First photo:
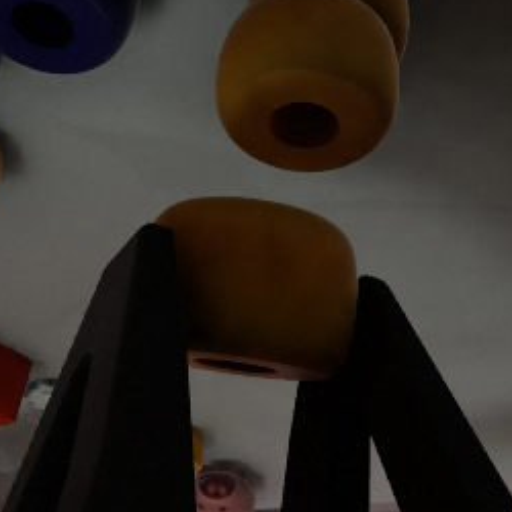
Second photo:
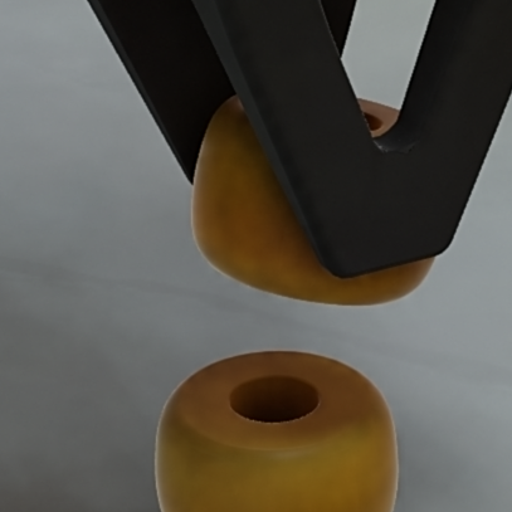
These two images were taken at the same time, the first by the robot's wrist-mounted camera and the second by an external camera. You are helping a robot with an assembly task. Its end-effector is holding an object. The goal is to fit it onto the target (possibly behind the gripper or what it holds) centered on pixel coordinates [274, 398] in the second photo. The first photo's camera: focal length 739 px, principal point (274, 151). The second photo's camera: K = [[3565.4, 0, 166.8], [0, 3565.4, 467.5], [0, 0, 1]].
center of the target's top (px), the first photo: (303, 126)
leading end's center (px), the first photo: (255, 224)
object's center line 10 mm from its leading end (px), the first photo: (244, 298)
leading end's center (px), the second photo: (306, 272)
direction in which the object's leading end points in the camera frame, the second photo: [-0.16, 0.93, 0.34]
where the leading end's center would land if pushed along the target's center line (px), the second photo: (310, 413)
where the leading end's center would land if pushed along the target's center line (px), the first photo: (267, 121)
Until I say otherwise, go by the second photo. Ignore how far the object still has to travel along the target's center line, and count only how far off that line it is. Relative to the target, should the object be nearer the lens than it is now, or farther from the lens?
Farther
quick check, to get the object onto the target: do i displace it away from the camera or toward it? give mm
away from the camera, 4 mm
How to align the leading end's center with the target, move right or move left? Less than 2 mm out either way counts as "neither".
left
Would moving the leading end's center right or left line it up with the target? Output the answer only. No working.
left
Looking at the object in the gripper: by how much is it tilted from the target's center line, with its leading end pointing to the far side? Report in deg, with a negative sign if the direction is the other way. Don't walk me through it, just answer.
-12
